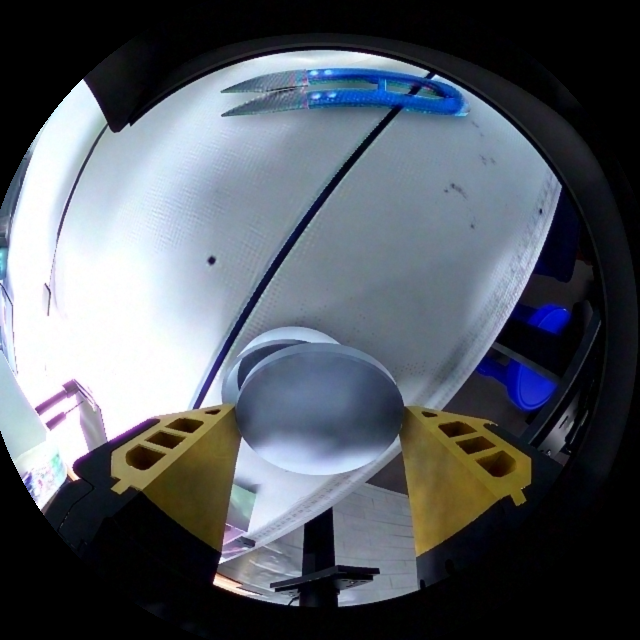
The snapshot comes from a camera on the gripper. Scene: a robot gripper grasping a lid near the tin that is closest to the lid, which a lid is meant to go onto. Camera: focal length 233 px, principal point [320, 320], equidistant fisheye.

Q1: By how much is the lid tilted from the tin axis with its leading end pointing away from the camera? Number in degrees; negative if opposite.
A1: -5.3

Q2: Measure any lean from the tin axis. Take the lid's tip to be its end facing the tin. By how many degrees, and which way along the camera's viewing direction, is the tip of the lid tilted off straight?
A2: 5.3° toward the camera

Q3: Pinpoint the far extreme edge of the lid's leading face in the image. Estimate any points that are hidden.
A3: [312, 463]

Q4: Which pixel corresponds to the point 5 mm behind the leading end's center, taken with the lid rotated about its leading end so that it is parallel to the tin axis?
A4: [319, 423]

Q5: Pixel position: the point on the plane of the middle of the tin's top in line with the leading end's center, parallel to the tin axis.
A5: [319, 410]

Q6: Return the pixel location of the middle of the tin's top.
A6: [291, 409]

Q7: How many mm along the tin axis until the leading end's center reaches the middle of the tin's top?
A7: 4.5 mm

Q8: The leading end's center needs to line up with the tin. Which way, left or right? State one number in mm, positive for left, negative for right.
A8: 12.3

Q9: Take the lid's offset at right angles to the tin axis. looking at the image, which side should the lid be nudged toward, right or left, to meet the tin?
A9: left

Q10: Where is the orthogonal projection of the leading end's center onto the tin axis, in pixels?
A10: [290, 415]

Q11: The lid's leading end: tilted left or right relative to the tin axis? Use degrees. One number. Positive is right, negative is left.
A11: -0.4

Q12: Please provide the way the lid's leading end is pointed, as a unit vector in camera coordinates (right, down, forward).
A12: [0.00, -0.32, 0.95]

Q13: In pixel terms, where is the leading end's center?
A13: [319, 416]
